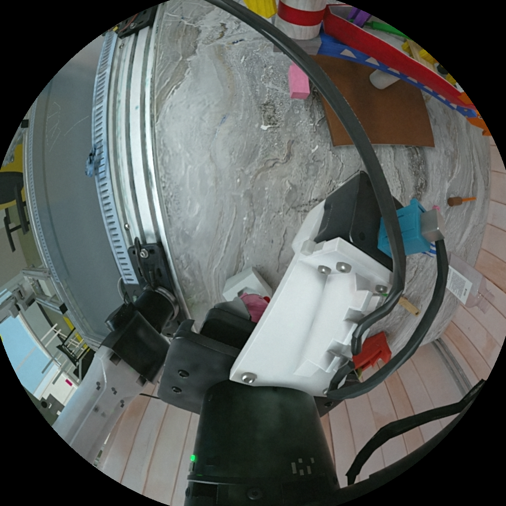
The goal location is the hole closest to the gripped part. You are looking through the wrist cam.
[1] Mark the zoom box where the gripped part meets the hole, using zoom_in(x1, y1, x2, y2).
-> zoom_in(190, 250, 290, 350)
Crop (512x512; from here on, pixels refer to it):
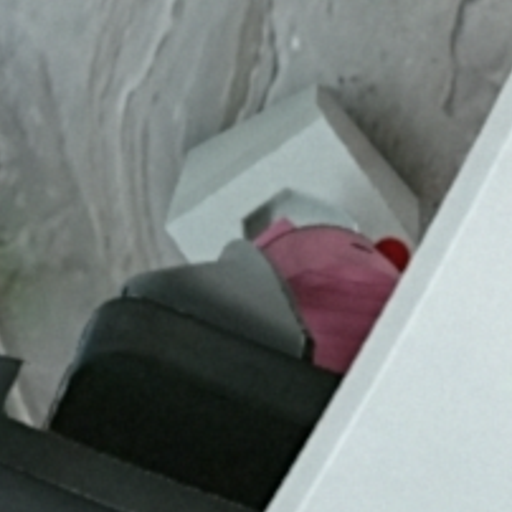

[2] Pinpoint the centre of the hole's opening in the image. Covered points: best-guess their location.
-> (303, 255)

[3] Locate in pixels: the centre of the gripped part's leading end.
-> (308, 280)

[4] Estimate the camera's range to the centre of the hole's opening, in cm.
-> 23.0 cm

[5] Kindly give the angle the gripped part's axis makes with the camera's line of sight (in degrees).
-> 18.3°

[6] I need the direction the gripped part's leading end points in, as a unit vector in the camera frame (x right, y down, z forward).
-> [-0.13, -0.02, 0.99]

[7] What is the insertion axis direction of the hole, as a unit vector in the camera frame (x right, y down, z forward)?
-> [-0.10, -0.03, 0.99]

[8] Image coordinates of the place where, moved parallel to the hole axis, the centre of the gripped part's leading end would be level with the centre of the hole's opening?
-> (299, 246)

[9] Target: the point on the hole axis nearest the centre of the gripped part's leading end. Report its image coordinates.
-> (313, 290)

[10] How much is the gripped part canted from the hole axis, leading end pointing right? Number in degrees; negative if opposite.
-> -1.7

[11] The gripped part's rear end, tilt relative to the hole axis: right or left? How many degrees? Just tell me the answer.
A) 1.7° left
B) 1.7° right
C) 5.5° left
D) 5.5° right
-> B

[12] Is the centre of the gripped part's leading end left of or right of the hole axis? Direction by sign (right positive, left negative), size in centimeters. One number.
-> -0.04

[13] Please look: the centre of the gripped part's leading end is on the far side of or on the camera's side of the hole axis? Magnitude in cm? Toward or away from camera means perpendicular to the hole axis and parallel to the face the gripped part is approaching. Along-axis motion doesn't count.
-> Camera's side, 0.24 cm

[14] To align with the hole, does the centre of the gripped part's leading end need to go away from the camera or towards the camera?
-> Away

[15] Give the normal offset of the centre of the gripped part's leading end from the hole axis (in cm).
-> 0.25 cm
